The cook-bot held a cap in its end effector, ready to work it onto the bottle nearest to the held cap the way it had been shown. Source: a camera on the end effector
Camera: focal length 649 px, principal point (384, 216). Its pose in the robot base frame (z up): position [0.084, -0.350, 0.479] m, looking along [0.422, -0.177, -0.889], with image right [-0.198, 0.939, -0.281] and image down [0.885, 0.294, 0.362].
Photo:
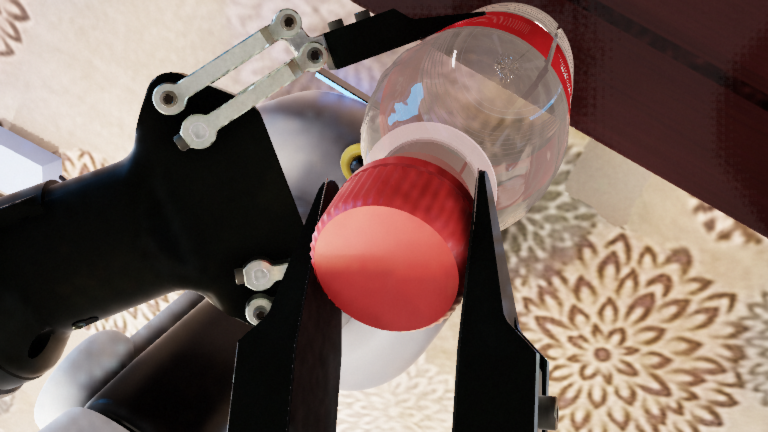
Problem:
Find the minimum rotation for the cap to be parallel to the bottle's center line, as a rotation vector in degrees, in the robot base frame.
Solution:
[2, -7, 0]
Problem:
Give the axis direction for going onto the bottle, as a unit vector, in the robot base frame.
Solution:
[0.00, 0.00, -1.00]
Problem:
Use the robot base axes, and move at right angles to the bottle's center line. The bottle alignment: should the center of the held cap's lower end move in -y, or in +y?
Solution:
-y
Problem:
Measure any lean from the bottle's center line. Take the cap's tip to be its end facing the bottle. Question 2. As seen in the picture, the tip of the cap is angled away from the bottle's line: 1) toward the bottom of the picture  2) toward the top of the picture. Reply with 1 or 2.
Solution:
2
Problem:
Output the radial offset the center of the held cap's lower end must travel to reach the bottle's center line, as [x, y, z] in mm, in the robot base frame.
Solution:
[0.3, -0.7, 0.0]
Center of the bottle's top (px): (426, 191)
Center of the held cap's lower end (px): (407, 224)
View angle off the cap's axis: 33.1°
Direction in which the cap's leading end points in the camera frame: [0.27, -0.48, 0.84]
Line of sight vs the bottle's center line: 23.3°
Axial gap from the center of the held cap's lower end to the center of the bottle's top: 20.9 mm
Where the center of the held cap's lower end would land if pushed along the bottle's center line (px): (429, 191)
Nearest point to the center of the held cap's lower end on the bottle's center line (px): (403, 224)
